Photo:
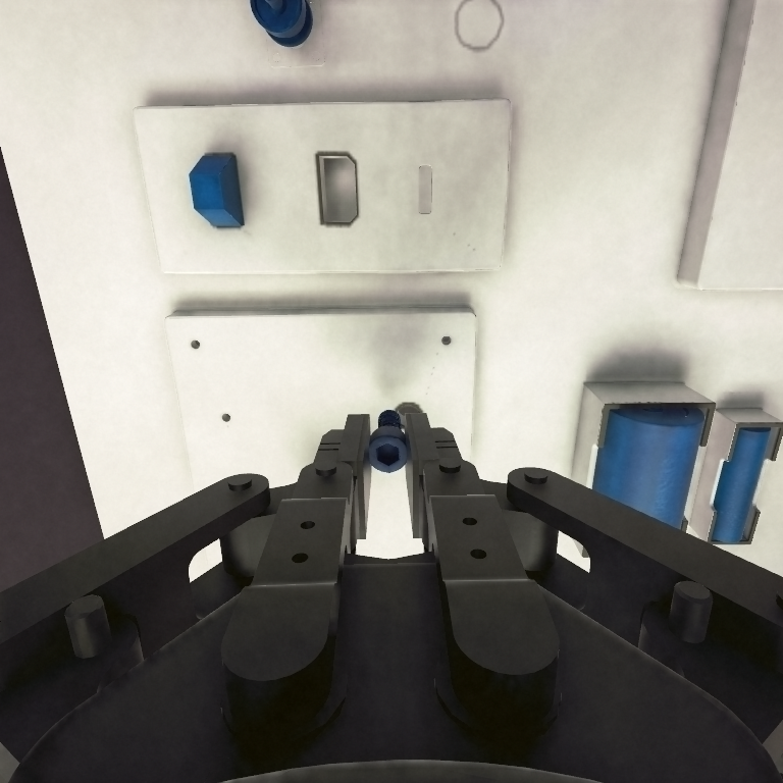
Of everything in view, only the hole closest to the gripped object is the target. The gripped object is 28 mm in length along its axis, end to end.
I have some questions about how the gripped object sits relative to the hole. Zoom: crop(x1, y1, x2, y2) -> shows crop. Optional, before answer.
crop(320, 360, 430, 470)
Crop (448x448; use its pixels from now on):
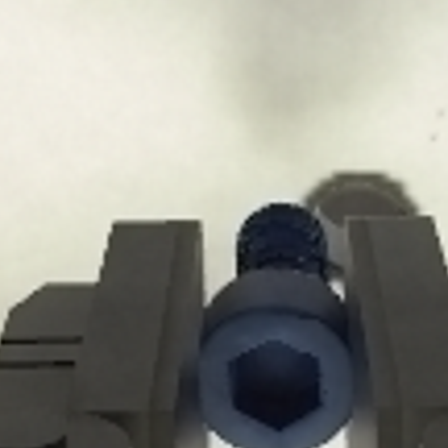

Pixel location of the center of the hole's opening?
(360, 230)

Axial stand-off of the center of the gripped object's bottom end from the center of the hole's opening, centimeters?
1.14 cm

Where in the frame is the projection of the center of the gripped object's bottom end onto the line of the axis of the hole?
(363, 282)

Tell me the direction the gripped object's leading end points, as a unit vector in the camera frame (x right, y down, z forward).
[0.01, -0.32, 0.95]

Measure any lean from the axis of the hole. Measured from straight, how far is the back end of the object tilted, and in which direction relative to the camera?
3°, toward the camera

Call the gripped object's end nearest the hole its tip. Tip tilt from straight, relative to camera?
3° away from the camera.

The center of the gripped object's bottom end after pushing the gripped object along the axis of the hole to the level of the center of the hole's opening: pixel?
(284, 191)

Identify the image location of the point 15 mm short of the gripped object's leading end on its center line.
(279, 312)

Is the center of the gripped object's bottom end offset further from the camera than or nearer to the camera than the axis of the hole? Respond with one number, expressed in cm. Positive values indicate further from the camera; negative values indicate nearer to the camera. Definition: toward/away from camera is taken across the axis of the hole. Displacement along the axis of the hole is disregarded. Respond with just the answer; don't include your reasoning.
-0.38

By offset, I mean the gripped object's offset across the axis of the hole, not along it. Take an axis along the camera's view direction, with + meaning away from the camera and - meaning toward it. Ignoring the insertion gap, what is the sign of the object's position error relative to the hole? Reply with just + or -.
-

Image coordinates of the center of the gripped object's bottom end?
(281, 242)
